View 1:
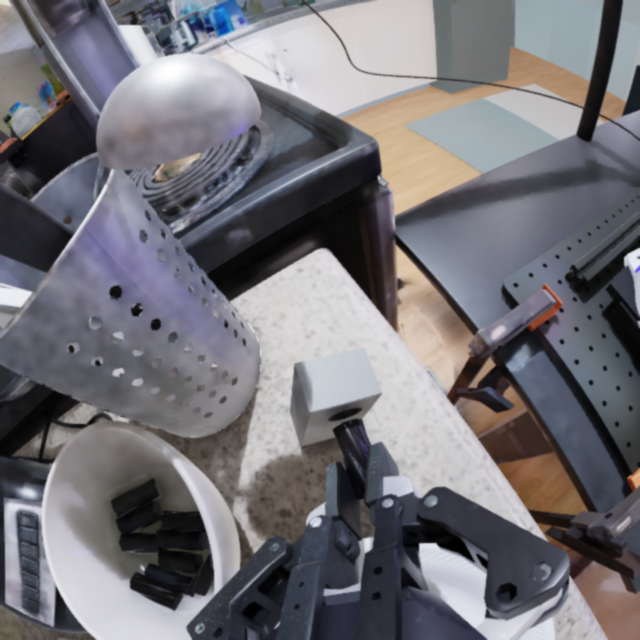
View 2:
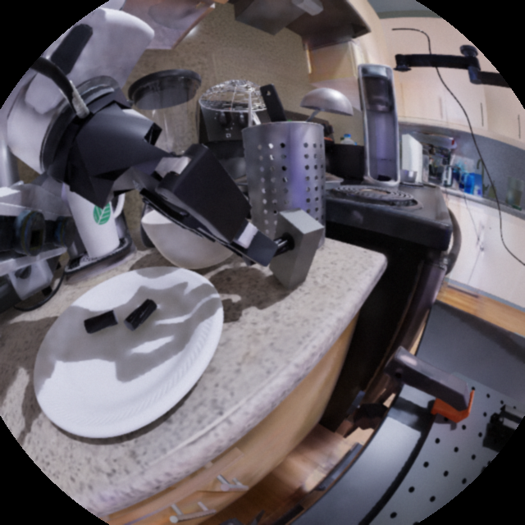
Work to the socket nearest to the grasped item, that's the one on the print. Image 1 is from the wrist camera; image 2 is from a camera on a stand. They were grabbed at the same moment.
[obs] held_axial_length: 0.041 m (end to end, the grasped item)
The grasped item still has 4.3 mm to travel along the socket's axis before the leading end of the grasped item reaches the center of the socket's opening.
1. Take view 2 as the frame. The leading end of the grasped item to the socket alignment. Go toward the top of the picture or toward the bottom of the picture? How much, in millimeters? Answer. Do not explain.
1 mm up
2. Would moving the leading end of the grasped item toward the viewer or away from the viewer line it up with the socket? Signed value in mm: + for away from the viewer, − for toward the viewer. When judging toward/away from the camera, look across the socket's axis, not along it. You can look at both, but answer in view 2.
-2
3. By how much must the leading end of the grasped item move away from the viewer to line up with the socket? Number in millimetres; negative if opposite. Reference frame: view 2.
-2
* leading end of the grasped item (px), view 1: (347, 423)
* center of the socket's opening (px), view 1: (345, 414)
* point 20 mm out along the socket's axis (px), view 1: (357, 450)
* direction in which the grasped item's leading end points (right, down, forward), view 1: [-0.29, -0.81, 0.51]
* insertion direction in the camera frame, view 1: [-0.29, -0.81, 0.51]
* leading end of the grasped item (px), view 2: (284, 244)
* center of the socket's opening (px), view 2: (288, 241)
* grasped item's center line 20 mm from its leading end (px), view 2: (266, 250)
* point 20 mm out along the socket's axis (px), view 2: (270, 247)
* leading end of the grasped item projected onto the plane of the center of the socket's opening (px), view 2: (287, 243)
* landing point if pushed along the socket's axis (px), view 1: (344, 415)
